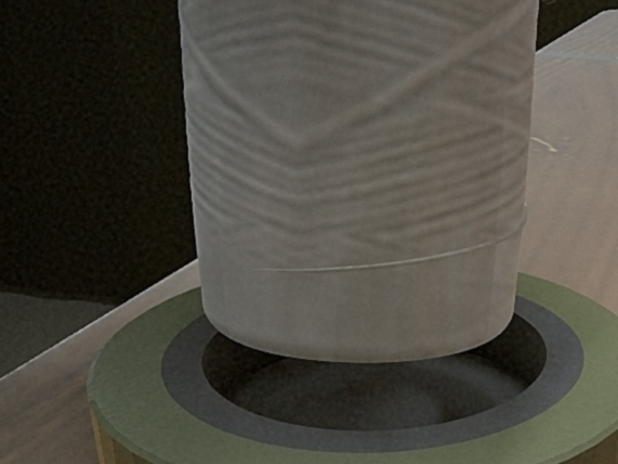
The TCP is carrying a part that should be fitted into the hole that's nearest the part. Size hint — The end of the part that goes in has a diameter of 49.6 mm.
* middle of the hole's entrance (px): (378, 347)
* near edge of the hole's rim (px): (382, 430)
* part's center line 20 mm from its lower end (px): (362, 197)
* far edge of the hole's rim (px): (374, 286)
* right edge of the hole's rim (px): (544, 342)
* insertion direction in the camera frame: [-0.03, 0.89, 0.46]
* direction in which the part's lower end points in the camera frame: [-0.06, 0.94, 0.34]
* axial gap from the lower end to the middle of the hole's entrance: 4.0 mm
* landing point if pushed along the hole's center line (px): (363, 345)

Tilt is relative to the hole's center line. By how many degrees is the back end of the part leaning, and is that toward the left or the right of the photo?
2°, toward the right.

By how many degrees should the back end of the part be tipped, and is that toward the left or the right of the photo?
2°, toward the left.

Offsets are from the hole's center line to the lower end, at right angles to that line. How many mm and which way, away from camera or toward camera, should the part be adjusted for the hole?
1.3 mm toward the camera.

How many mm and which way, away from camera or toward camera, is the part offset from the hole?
1.3 mm away from the camera.

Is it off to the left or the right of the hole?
left

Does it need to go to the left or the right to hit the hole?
right

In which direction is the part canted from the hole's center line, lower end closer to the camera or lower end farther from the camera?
closer
